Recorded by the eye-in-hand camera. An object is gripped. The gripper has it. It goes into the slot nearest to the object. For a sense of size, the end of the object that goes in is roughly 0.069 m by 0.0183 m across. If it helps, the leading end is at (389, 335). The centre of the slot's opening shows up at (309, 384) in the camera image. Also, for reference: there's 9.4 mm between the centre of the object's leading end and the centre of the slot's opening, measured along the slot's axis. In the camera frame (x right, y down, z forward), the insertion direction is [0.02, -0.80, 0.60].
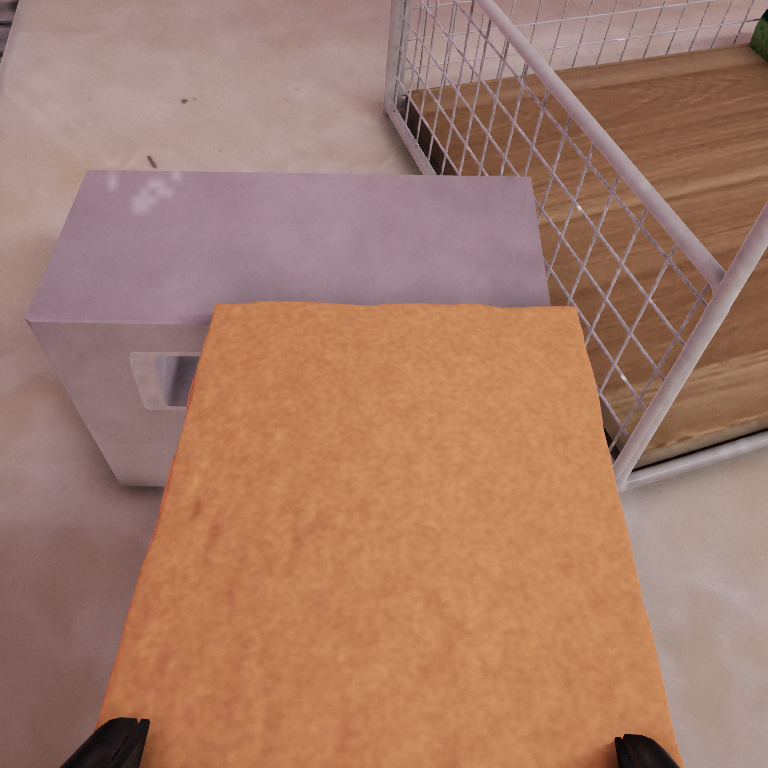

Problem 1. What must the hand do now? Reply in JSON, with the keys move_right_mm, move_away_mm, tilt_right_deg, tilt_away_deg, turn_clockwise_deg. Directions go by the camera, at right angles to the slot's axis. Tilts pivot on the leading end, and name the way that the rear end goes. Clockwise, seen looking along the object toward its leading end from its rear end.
{"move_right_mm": -16.0, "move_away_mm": 30.1, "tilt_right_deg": 1, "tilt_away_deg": 6, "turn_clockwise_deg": 0}
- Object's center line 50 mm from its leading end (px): (380, 570)
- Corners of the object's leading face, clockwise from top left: (205, 295), (576, 303), (558, 372), (221, 364)
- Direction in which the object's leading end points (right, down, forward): [0.03, -0.73, 0.68]
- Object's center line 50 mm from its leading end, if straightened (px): (383, 585)
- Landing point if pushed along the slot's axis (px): (390, 299)
